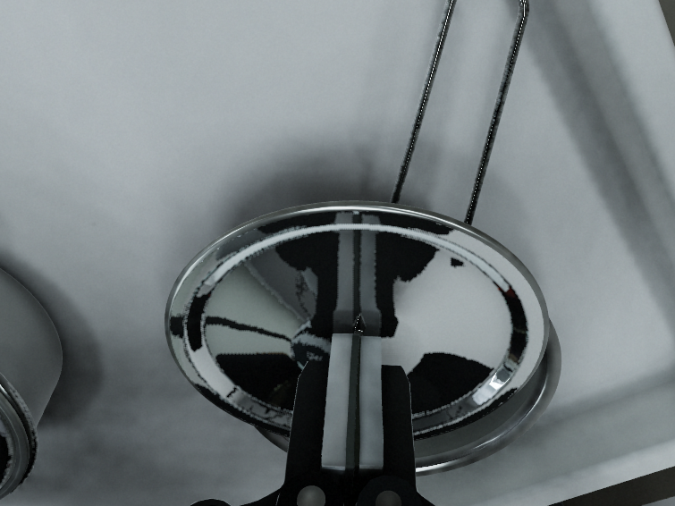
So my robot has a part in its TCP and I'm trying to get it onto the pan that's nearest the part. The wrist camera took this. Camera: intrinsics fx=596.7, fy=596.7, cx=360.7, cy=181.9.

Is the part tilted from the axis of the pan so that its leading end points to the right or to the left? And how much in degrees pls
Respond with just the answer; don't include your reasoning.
1° right

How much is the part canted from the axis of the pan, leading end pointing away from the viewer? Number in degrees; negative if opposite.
-6

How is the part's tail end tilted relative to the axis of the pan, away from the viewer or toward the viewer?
away

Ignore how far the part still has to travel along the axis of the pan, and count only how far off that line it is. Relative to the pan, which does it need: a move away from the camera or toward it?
away

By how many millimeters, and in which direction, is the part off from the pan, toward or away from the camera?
26.4 mm toward the camera
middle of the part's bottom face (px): [356, 339]
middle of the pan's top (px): [395, 382]
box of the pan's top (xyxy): [231, 253, 561, 479]
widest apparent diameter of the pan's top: 332 px
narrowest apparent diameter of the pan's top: 224 px
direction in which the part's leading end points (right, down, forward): [0.01, -0.62, 0.79]
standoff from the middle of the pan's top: 7.3 mm
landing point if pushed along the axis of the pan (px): [356, 319]
